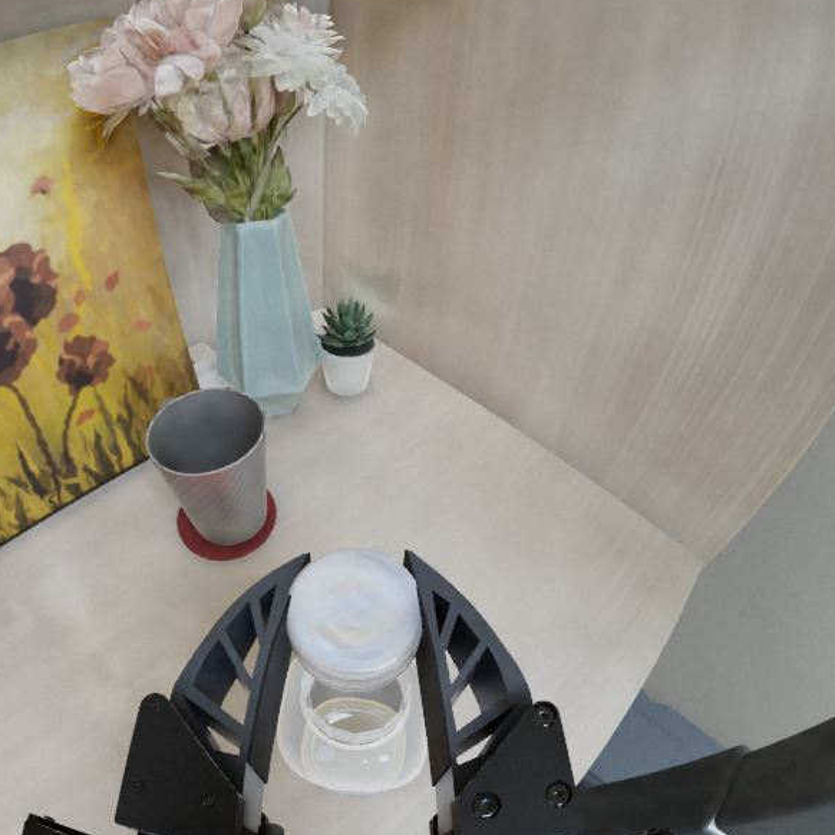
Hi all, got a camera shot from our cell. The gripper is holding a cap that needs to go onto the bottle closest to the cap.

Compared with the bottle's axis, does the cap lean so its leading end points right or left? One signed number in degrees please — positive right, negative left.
0

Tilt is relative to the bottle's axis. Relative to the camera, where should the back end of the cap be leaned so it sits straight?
Away from the camera

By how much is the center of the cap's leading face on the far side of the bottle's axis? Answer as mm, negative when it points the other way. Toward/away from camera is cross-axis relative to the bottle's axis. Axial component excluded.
15.9

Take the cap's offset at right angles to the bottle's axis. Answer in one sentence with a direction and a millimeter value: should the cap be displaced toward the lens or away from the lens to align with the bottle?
It should be displaced 15.9 mm toward the lens.

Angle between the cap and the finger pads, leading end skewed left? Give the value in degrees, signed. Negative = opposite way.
0
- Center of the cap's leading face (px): (355,628)
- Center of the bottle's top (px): (356,685)
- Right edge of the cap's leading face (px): (420,629)
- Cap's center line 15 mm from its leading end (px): (355,614)
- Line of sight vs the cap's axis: 15 degrees
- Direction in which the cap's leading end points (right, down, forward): [-0.05, 0.62, 0.78]

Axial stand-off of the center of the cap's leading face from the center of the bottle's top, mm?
Hard to tell from nearly end-on: about 6 to 23 mm. A side view would help.
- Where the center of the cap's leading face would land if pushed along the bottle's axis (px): (354,639)
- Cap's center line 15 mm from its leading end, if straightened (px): (355,609)
